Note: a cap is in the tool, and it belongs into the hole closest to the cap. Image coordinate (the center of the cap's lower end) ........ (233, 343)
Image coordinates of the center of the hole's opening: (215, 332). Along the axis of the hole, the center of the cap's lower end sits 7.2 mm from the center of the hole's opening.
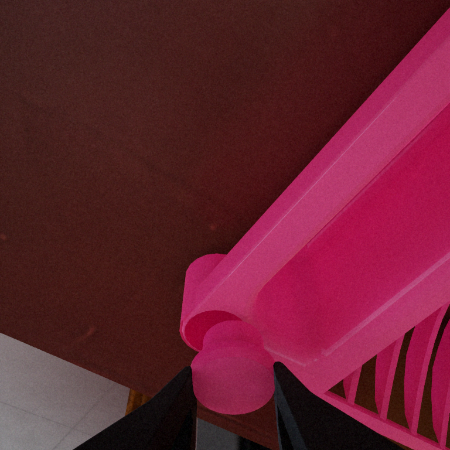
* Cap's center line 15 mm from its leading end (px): (233, 375)
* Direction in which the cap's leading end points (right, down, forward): [0.01, -0.49, 0.87]
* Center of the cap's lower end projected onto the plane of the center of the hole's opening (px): (233, 328)

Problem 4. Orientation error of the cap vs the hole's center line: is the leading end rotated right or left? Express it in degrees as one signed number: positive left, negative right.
0

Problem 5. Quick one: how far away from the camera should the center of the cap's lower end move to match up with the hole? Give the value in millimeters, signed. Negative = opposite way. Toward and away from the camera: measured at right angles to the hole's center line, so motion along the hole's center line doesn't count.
+2

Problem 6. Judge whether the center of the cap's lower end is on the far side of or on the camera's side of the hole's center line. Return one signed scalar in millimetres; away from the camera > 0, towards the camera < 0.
-2

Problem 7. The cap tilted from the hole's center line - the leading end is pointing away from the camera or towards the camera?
Away

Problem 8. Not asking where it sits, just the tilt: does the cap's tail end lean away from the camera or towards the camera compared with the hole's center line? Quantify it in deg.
5° towards
